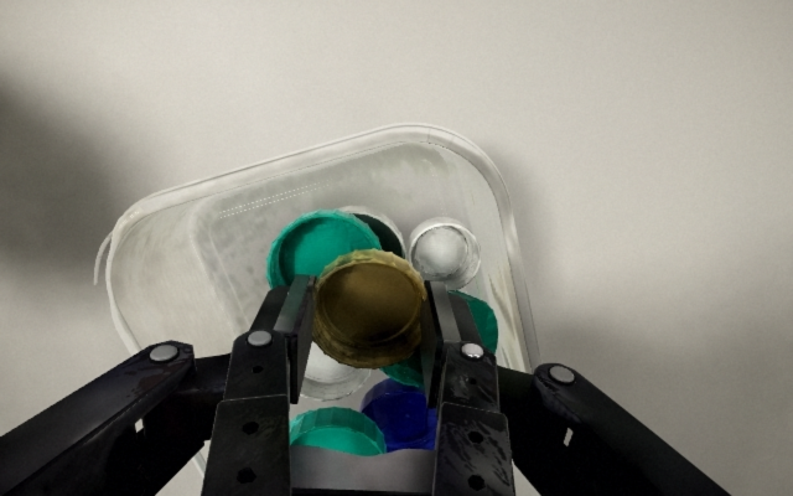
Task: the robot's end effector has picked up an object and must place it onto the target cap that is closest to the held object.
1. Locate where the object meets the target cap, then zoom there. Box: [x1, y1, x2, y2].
[240, 110, 570, 440]
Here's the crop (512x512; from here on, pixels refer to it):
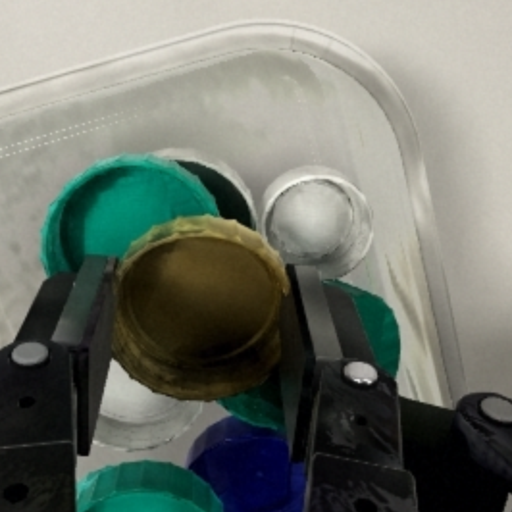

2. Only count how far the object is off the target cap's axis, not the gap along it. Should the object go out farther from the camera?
No

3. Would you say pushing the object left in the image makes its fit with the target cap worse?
No
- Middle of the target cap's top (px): [132, 251]
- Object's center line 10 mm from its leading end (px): [200, 318]
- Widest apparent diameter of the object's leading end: 178 px
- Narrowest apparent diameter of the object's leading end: 157 px
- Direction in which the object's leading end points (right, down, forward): [-0.04, -0.36, 0.93]
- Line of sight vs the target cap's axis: 22°
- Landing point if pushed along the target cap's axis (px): [201, 292]
